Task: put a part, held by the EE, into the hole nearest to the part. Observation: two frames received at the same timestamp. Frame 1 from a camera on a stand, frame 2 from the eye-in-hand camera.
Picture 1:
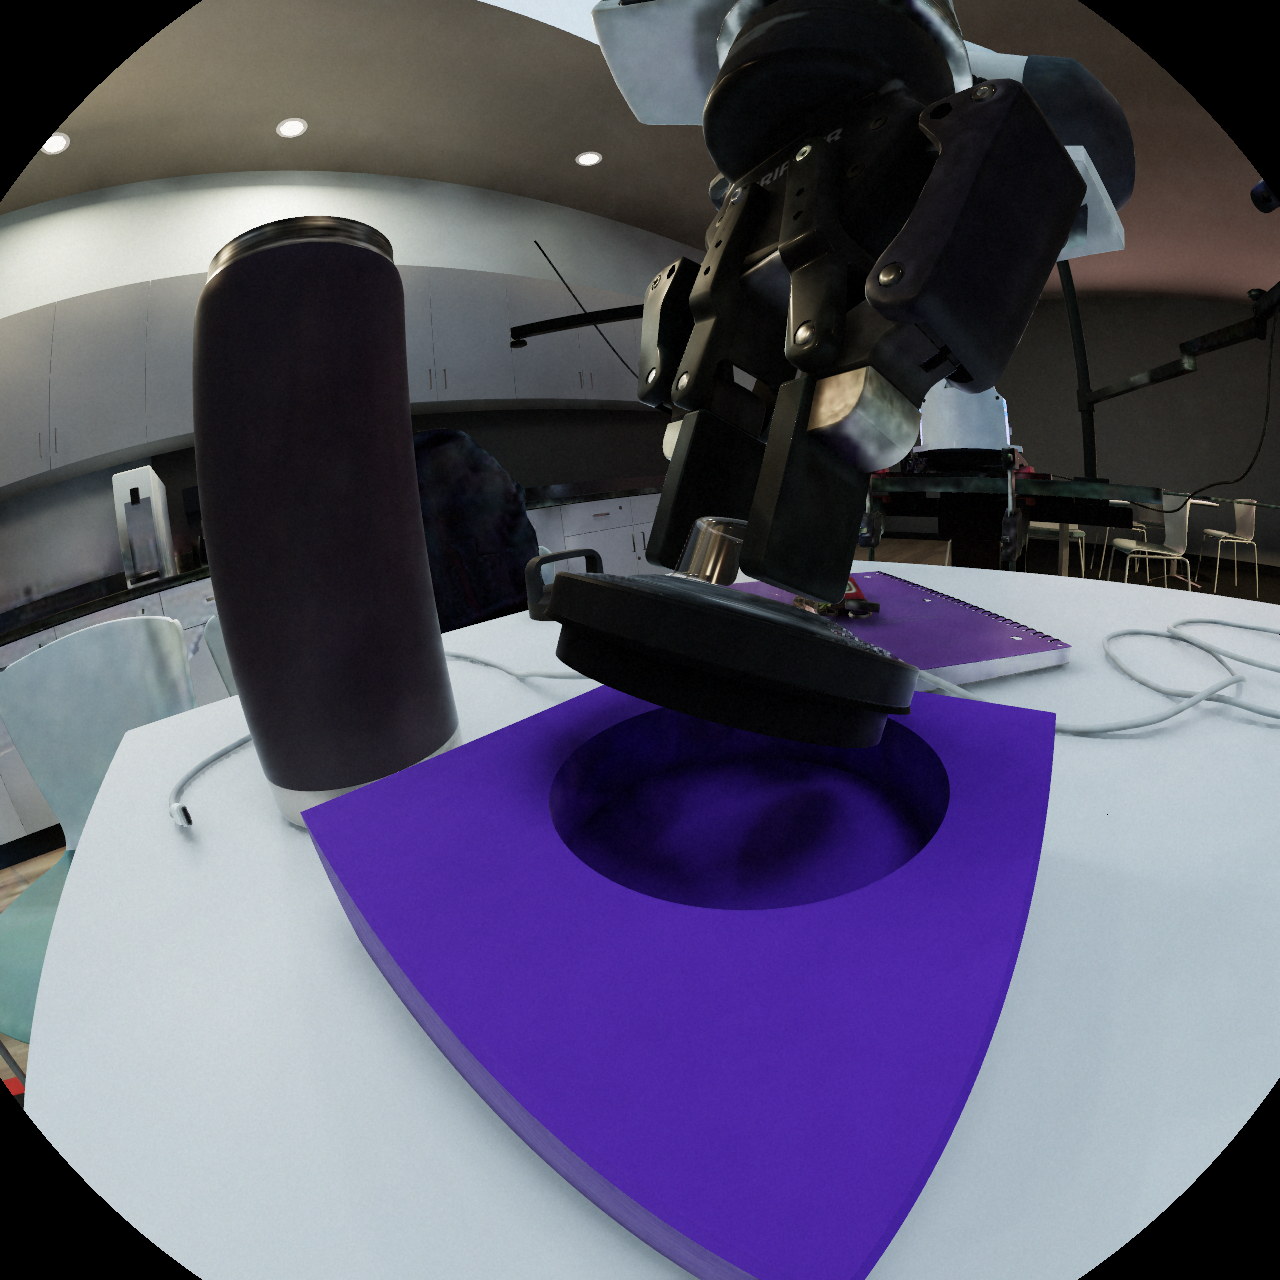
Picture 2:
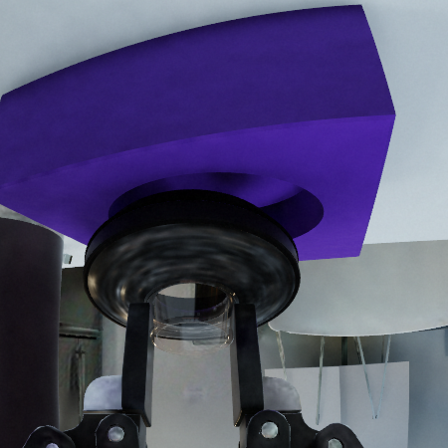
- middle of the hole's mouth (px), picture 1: (749, 768)
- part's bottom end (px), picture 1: (719, 691)
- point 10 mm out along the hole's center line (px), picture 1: (748, 725)
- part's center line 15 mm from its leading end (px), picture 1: (738, 621)
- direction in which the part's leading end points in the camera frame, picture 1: [-0.25, 0.97, 0.08]
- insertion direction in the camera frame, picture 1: [0.10, 0.96, 0.26]
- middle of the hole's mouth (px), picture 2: (216, 221)
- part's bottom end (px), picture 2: (191, 258)
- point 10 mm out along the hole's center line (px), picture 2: (216, 246)
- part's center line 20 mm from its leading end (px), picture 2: (191, 304)
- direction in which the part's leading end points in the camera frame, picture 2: [-0.06, -0.83, 0.56]
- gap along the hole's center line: 14.6 mm
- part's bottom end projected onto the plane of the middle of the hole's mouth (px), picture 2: (191, 221)
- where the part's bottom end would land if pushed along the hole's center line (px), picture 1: (722, 752)
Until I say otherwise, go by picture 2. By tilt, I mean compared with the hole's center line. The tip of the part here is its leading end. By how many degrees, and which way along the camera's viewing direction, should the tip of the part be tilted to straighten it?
23° toward the camera
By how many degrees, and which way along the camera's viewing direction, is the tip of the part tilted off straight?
23° away from the camera
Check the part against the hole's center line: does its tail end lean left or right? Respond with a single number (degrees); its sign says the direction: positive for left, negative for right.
-1
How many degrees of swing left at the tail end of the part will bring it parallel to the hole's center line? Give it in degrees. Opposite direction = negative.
1
